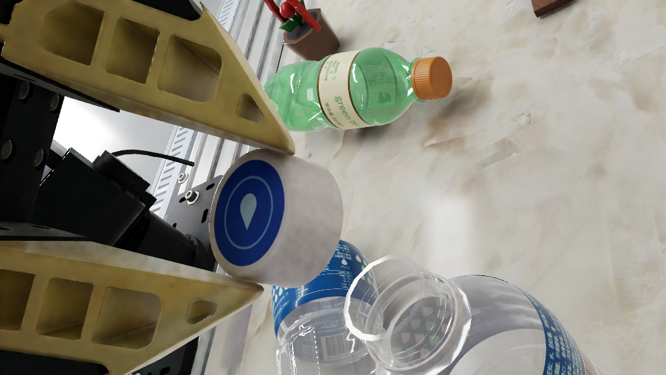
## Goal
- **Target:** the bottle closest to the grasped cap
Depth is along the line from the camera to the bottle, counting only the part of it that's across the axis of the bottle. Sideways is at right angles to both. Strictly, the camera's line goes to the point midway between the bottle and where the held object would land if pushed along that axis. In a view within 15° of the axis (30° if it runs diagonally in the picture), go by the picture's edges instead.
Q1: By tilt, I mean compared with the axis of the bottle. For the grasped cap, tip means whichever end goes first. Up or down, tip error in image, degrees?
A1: Up 20.0°

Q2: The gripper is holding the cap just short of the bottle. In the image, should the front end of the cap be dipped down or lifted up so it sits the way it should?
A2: down

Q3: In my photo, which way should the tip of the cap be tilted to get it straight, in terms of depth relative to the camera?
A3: Toward the camera

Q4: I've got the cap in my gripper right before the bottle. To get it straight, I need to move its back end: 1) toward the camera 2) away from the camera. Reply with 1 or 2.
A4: 2

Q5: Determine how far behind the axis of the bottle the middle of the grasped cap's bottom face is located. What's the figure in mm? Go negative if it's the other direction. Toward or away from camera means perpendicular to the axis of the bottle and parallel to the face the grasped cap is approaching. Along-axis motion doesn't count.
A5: 1.7

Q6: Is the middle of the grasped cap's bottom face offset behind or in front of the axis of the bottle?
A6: Behind

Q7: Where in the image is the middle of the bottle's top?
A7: [383, 295]

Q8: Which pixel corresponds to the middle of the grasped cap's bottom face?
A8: [296, 223]

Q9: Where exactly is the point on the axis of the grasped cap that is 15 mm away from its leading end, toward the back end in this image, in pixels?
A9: [248, 212]

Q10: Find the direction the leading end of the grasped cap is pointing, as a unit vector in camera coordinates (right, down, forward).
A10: [0.68, 0.21, 0.71]

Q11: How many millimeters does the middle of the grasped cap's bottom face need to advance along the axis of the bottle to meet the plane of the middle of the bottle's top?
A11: 36.6 mm

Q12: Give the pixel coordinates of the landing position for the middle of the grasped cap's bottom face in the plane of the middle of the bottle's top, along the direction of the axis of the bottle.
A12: [378, 294]
